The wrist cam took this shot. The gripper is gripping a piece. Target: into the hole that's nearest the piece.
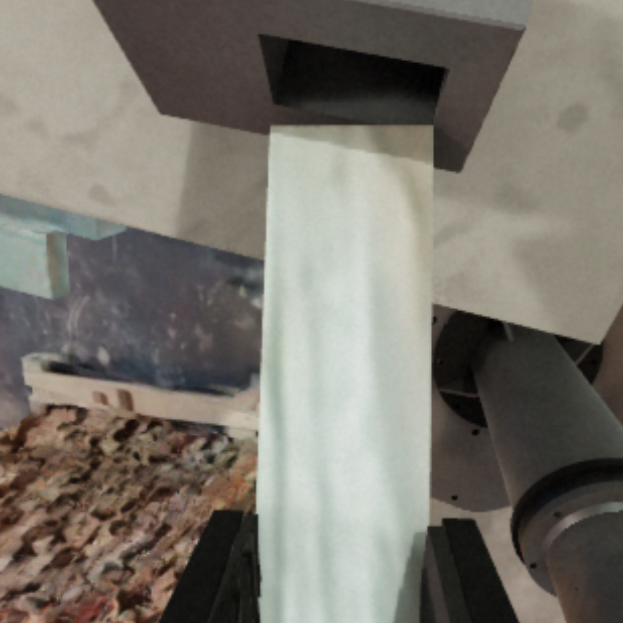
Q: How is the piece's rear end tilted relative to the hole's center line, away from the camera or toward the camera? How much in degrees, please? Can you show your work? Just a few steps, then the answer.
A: If it were straight, the piece would be seen about 60° from end-on
It's seen about 56° from end-on
Its rear end leans 60 - 56 = 4° toward the camera, so its leading end points away from the camera
Final answer: 4° toward
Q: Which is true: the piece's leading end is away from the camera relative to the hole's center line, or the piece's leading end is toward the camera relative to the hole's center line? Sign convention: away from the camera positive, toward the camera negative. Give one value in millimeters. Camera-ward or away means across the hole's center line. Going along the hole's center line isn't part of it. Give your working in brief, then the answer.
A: Leading end at [350, 152], hole at [351, 88]
Gap along the axis ≈ 4.5 mm
Pushed straight in, it lands at [354, 135]
Its miss has a component of 44.4 px away from the camera
Scale that way ≈ 2.76 px/mm
Offset = 44.4 / 2.76 = 16.1 mm
Final answer: +16.1
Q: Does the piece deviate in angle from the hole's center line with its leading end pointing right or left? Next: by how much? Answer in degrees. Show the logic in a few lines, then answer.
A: Leading end at [350, 152]
50 mm back along its center line: [345, 347]
If it were straight, that would be at [306, 345]
The difference has a component of 38.1 px right
At about 4.01 px/mm, that's 38.1 / 4.01 = 9.5 mm
Its rear end leans asin(9.5 / 50) = 11° that way, so its leading end points left
Final answer: 11° left
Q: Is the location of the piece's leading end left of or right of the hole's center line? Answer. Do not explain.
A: right
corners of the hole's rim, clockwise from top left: [257, 33], [449, 68], [430, 134], [273, 104]
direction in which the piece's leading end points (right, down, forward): [0.03, -1.00, 0.07]
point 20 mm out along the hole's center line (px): [331, 177]
